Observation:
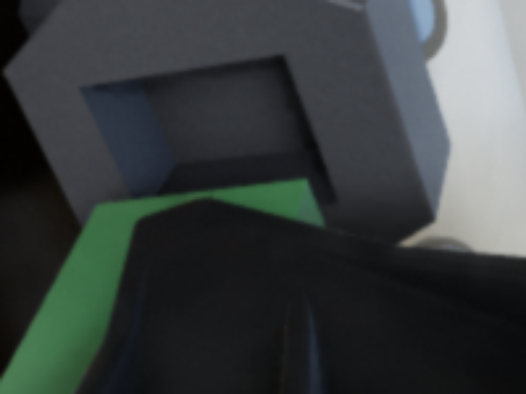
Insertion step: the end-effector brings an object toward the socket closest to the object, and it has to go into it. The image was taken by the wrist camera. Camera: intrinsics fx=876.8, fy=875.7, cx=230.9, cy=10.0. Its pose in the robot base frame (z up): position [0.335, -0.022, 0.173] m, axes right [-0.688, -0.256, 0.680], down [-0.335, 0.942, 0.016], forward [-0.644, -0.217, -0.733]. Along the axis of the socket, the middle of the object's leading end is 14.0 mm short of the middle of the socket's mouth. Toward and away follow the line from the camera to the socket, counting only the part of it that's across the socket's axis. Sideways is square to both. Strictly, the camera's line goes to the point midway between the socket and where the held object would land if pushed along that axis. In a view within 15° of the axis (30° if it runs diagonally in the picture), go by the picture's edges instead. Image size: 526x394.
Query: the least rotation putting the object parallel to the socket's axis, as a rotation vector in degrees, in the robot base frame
[-2, 4, -4]

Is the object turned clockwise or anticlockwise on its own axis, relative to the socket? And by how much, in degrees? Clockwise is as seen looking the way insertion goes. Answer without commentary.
clockwise, 1°

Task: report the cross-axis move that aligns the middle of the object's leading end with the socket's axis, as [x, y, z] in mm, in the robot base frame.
[10.2, -6.7, -4.0]

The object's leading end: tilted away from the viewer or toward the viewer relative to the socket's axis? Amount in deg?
0°

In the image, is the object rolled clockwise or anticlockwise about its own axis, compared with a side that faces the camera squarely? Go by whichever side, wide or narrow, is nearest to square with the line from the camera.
anticlockwise

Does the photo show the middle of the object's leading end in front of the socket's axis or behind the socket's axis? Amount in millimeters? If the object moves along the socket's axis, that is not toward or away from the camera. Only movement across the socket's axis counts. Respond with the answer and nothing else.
behind, 5.7 mm

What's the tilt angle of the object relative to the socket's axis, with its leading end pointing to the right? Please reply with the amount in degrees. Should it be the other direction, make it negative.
-5

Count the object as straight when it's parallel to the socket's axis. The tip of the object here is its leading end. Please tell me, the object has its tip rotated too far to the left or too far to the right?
Too far to the left.

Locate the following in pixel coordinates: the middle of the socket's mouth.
x=205, y=144

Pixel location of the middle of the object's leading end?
x=225, y=253

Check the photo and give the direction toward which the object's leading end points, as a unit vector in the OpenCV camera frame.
[0.25, -0.50, 0.83]

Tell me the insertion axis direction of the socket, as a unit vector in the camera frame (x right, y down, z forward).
[0.33, -0.45, 0.83]

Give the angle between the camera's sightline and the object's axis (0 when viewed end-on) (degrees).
48°

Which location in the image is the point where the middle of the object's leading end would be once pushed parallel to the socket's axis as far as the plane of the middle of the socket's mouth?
x=252, y=198
